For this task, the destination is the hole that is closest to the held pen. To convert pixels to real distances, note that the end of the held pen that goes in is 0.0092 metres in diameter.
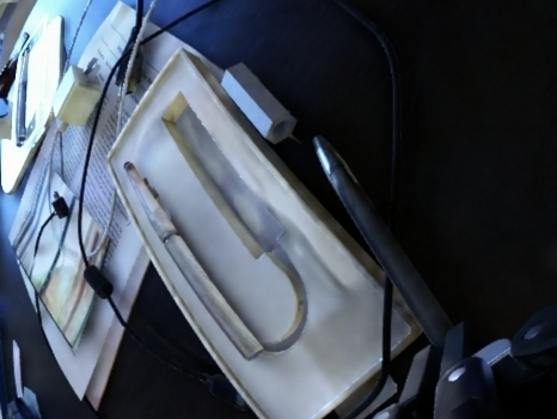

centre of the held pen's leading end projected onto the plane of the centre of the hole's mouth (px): [296, 116]
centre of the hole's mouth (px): [281, 129]

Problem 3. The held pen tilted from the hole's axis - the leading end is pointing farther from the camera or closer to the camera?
farther

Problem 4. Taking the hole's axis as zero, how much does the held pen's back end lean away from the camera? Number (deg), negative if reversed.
-9

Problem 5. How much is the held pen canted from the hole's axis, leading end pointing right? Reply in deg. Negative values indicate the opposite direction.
10
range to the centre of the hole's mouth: 17.5 cm
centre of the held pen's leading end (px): [317, 138]
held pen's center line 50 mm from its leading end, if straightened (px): [397, 221]
